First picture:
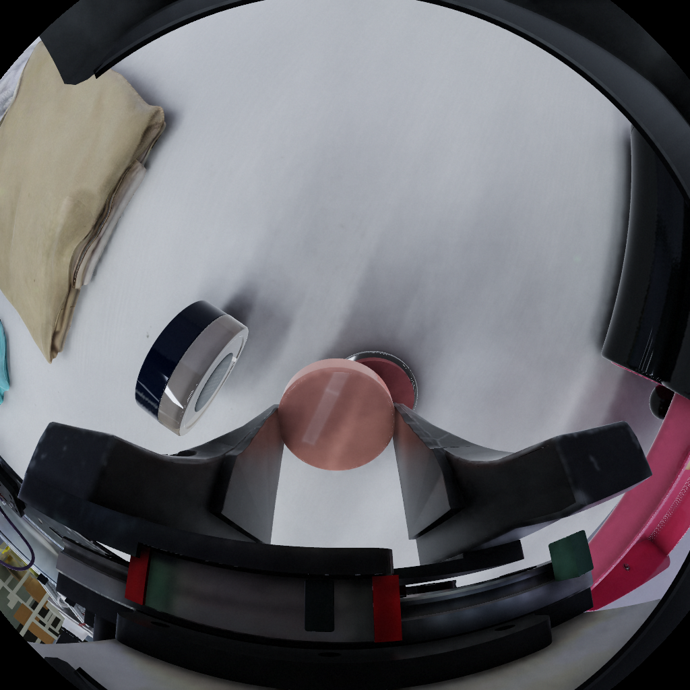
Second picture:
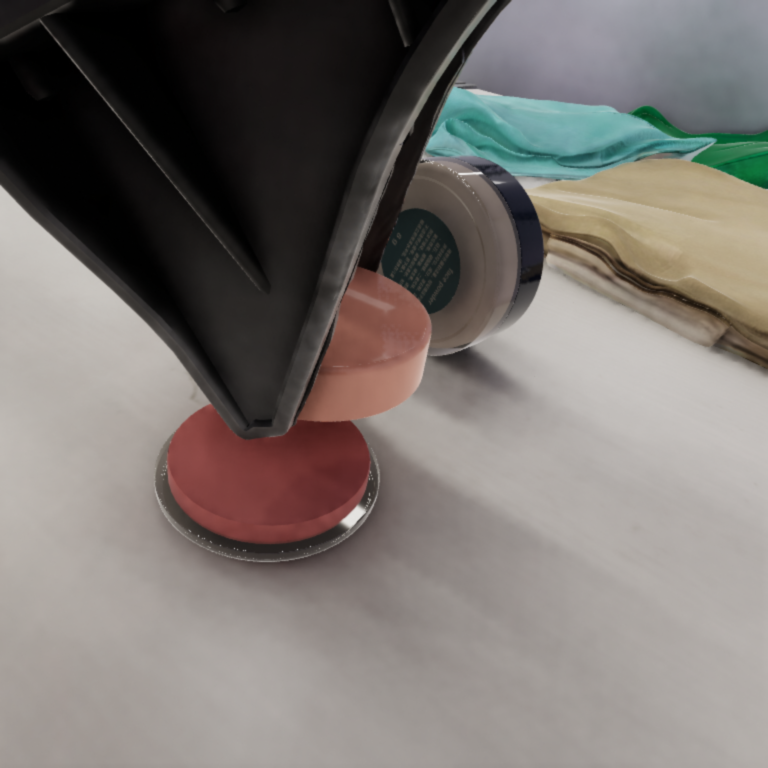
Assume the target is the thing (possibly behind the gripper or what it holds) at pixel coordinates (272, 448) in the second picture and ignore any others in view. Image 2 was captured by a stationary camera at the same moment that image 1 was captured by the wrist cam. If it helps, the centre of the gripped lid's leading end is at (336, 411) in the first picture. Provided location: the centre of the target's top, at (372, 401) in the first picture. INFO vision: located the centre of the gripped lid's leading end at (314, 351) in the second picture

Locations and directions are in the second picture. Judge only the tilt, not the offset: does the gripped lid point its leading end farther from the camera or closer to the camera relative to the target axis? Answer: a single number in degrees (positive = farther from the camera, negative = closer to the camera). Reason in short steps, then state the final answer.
If it were straight, the gripped lid would be seen about 58° from end-on
It's seen about 58° from end-on
Its back end leans 58 - 58 = 0°
Final answer: 0
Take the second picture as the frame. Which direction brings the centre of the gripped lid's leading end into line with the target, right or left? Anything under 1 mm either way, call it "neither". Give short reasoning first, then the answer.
Leading end at (314, 351), target at (272, 448)
Gap along the axis ≈ 17.7 mm
Pushed straight on, it lands at (308, 407)
Its miss has a component of 32.6 px right
Scale that way ≈ 3.94 px/mm
Offset = 32.6 / 3.94 = 8.3 mm
Final answer: left
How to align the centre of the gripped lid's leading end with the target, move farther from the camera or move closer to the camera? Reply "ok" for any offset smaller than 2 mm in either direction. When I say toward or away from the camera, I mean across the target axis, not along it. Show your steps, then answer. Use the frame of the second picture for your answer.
The second picture: leading end at (314, 351), target at (272, 448)
The first picture: leading end at (336, 411), target at (372, 401)
Let g be the gap along the axis, d the offset away from the second picture's camera, and s the offset to the right in the second picture
s ≈ 8.3 mm
In the second picture it looks 24.8 mm out along the axis: 0.75 g + 0.66 d - 0.02 s = 24.8
In the first picture it looks -18.3 mm across the axis (right is positive): -1.0 d - 0.06 s = -18.3
Solving: g = 17.6 mm, d = 17.8 mm
Final answer: closer
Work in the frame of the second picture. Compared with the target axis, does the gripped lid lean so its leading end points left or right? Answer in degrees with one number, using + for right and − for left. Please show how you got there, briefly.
Leading end at (314, 351)
10 mm back along its center line: (318, 317)
If it were straight, that would be at (318, 317)
The difference has a component of 0.2 px right
At about 4.13 px/mm, that's 0.2 / 4.13 = 0.0 mm
Its back end leans asin(0.0 / 10) = 0° that way
Final answer: 0
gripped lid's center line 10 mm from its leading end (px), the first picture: (336, 421)
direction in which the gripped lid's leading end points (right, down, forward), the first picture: [-0.01, -0.25, 0.97]
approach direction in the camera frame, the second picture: [-0.15, 0.81, 0.56]
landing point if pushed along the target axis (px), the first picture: (337, 396)
